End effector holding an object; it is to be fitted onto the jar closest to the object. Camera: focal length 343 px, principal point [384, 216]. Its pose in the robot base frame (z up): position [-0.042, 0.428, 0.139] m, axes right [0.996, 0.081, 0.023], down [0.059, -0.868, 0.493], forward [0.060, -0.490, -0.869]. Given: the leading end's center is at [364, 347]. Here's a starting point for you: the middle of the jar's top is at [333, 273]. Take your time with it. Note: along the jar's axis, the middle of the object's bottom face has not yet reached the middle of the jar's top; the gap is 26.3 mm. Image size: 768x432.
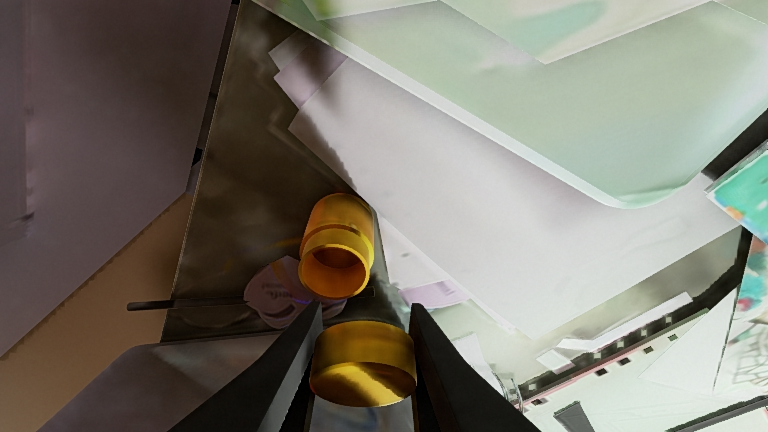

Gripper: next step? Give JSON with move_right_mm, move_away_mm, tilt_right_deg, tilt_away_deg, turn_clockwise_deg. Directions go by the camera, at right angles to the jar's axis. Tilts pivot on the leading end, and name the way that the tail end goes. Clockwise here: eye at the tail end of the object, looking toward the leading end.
{"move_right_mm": -11.7, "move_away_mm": -4.7, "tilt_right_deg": 0, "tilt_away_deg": -12, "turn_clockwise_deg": 0}
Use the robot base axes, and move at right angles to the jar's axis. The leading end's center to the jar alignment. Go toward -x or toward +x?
-x
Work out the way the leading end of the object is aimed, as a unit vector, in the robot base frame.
[0.00, 0.21, -0.98]
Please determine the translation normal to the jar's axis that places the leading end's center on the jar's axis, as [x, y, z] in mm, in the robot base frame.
[-11.5, 5.2, 0.0]
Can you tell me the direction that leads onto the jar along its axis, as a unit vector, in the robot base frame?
[0.00, 0.00, -1.00]
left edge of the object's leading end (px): [314, 345]
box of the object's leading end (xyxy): [314, 320, 414, 370]
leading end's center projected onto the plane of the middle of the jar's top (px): [366, 286]
